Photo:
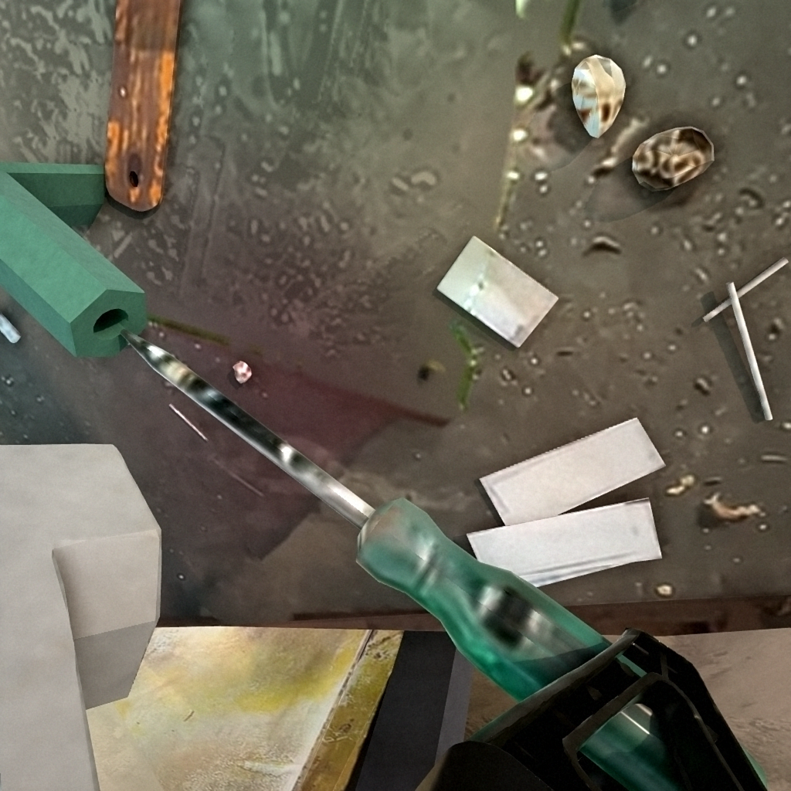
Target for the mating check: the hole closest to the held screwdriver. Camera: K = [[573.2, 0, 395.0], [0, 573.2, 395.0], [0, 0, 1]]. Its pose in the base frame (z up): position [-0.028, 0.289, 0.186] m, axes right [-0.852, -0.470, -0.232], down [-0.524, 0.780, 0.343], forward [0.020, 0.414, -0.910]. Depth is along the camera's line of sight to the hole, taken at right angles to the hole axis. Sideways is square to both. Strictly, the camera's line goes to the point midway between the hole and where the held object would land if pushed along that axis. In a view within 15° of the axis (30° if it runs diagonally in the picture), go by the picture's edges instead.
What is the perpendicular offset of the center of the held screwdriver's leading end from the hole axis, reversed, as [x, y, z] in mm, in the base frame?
[0.8, -1.7, 3.0]
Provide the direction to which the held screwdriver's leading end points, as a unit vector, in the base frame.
[0.97, 0.06, -0.24]
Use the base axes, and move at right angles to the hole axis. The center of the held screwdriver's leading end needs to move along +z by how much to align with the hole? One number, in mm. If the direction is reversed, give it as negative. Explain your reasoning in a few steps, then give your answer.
Move down in the image ≈ 0.6 mm, along [0.17, 0.77, 0.61]
Move farther from the camera ≈ -3.4 mm, along [-0.21, 0.63, -0.74]
z: 0.6 × 0.61 + -3.4 × -0.74 = 2.9 mm
=> 2.9
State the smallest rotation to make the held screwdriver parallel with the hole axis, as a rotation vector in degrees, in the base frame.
[-1, 2, -3]
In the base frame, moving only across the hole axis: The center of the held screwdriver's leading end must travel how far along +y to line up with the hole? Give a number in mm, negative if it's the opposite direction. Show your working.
Move down in the image ≈ 0.6 mm, along [0.17, 0.77, 0.61]
Move farther from the camera ≈ -3.4 mm, along [-0.21, 0.63, -0.74]
y: 0.6 × 0.77 + -3.4 × 0.63 = -1.7 mm
=> -1.7
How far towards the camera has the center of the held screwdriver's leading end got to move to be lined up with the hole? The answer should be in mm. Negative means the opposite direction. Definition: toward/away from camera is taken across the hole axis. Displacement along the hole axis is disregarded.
3.4
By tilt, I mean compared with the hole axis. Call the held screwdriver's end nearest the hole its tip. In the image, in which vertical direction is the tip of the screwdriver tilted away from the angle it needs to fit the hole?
Down
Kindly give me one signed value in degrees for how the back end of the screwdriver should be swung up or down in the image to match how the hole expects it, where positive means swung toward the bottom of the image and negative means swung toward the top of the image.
+4°
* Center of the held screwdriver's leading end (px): (122,331)
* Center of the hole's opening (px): (111,324)
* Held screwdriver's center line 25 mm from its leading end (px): (191,384)
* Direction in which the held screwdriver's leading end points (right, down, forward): [-0.80, -0.55, 0.26]
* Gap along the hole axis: 1.1 mm
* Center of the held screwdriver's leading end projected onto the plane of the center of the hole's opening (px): (120,329)
